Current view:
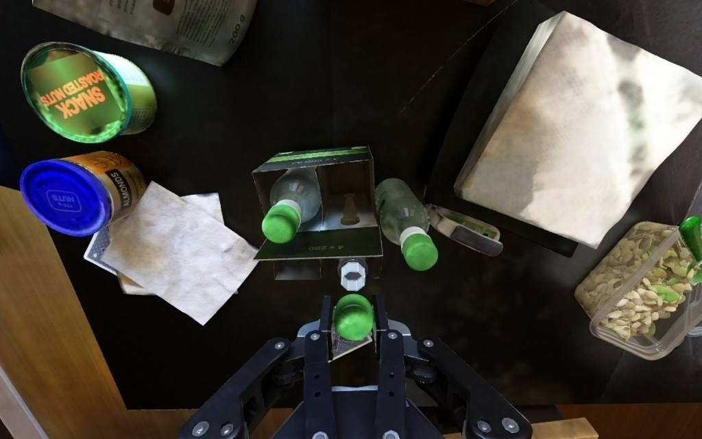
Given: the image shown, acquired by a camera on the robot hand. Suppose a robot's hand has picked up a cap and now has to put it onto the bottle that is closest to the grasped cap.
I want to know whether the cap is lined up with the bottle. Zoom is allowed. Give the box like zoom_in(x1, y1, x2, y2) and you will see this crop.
zoom_in(310, 220, 430, 340)
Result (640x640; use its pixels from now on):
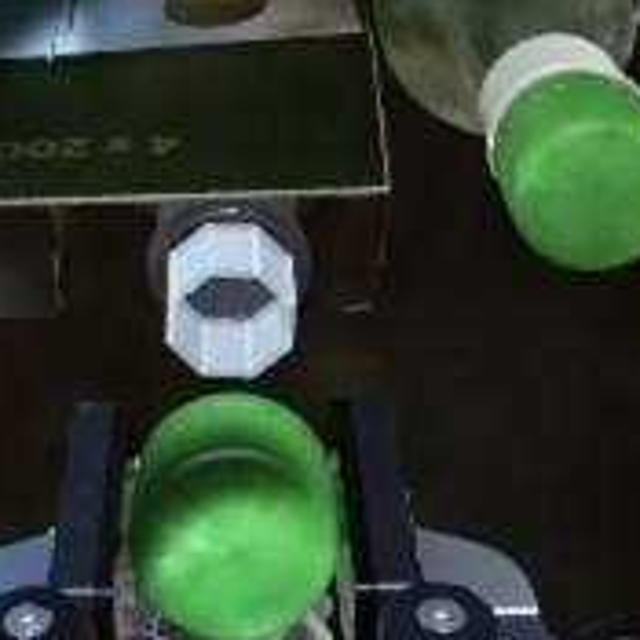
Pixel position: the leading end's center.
(233, 487)
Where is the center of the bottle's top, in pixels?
(230, 323)
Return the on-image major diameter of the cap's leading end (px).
197
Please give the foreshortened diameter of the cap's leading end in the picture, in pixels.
188
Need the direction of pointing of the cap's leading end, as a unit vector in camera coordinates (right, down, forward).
[0.00, -0.11, 0.99]
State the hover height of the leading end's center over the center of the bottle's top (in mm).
34.6
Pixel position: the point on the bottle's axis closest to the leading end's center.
(235, 476)
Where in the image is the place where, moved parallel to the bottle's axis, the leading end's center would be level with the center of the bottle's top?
(229, 333)
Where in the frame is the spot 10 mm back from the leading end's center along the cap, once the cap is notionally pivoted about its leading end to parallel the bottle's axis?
(235, 541)
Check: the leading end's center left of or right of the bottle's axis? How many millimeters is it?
0.3 mm left
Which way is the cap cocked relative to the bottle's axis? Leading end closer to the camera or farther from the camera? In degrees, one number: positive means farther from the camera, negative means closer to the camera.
15
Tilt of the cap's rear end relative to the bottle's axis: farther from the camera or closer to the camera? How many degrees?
15° closer
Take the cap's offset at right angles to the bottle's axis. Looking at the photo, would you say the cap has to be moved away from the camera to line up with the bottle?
No
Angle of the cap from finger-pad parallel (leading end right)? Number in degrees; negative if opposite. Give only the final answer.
0
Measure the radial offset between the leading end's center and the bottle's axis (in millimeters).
1.8
